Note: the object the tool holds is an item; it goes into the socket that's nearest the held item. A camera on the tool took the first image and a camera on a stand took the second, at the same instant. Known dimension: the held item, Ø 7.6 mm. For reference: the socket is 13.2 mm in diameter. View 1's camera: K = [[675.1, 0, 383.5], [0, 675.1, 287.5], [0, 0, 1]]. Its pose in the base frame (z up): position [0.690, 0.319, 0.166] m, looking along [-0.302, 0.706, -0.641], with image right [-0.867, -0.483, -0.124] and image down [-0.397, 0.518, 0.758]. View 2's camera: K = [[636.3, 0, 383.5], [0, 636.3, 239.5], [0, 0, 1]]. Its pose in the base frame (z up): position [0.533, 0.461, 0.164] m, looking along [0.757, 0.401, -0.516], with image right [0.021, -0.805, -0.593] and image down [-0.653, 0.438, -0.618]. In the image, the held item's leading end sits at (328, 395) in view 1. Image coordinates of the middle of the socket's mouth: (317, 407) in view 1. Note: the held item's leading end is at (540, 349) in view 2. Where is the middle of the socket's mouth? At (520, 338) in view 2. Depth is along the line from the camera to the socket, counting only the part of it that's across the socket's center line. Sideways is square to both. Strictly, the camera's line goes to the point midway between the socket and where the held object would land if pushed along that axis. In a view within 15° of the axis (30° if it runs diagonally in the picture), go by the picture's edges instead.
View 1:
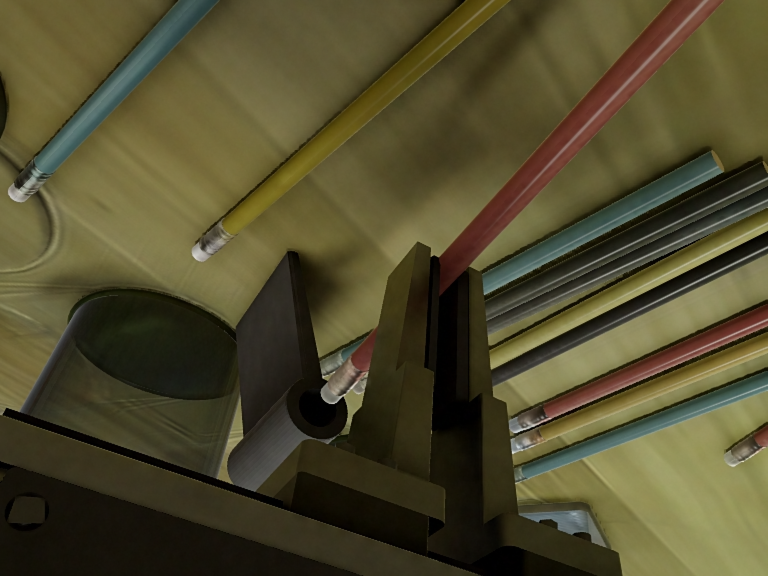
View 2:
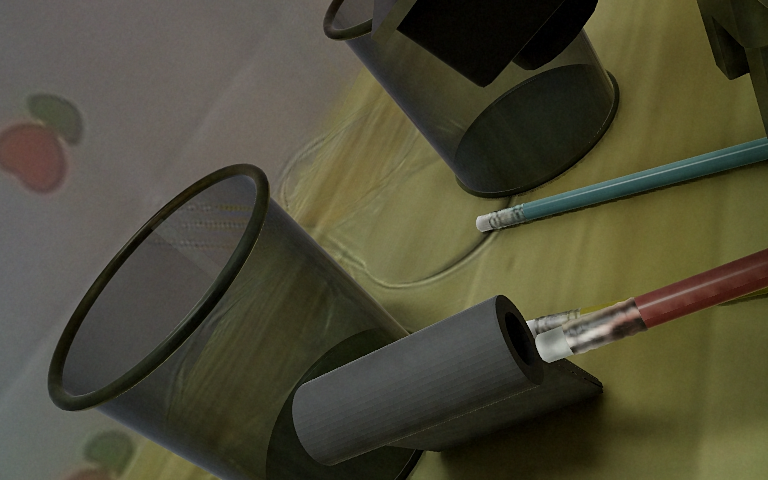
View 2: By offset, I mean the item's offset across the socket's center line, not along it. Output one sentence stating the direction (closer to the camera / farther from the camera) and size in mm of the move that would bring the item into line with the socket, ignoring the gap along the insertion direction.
Move it 2 mm closer to the camera.
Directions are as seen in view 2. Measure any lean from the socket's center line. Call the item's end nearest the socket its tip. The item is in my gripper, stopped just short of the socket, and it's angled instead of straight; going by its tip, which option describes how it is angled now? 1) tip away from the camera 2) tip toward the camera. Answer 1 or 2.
2
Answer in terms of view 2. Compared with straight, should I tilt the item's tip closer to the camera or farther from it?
Farther from the camera.
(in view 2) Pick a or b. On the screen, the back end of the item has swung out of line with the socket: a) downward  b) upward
a
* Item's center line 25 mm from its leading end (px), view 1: (364, 357)
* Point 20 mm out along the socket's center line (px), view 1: (345, 381)
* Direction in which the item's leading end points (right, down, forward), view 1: [-0.49, 0.57, 0.66]
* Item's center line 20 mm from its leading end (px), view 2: (627, 318)
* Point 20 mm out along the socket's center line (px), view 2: (603, 303)
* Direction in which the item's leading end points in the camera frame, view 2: [-0.84, 0.40, 0.36]
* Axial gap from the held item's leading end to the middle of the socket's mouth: 3 mm
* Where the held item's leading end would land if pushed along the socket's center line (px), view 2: (529, 354)
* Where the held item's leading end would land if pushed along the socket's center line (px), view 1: (325, 399)
